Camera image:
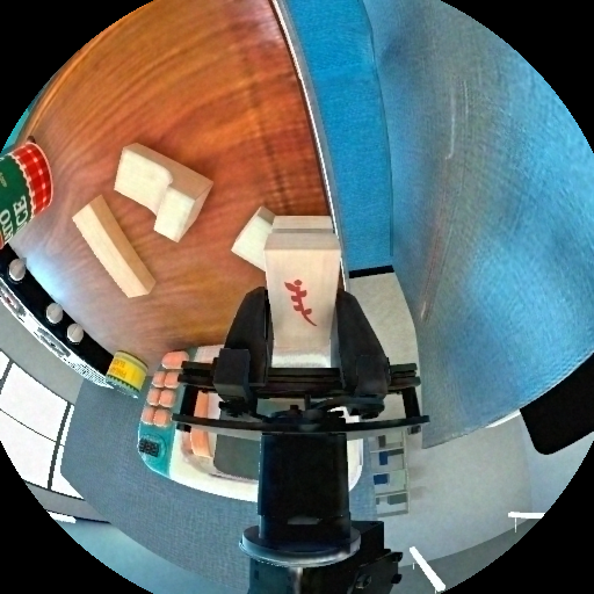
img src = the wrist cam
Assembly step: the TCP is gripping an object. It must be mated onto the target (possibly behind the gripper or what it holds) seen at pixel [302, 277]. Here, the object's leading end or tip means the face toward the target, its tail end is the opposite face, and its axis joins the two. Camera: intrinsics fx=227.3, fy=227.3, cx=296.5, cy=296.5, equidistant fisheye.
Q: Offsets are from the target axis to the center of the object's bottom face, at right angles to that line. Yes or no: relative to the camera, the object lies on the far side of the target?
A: No

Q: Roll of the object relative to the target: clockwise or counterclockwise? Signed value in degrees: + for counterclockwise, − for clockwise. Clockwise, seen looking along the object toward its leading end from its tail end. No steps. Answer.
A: 0

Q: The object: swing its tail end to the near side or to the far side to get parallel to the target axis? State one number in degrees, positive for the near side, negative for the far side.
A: -4

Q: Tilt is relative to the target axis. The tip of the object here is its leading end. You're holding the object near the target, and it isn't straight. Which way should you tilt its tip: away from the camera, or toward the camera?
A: toward

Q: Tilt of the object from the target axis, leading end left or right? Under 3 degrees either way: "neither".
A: neither
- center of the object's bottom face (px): (302, 287)
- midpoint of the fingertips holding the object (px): (302, 304)
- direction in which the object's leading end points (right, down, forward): [0.02, -0.67, 0.74]

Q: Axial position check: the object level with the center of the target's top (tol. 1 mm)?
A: no
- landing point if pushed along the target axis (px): (302, 272)
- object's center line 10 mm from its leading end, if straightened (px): (301, 302)
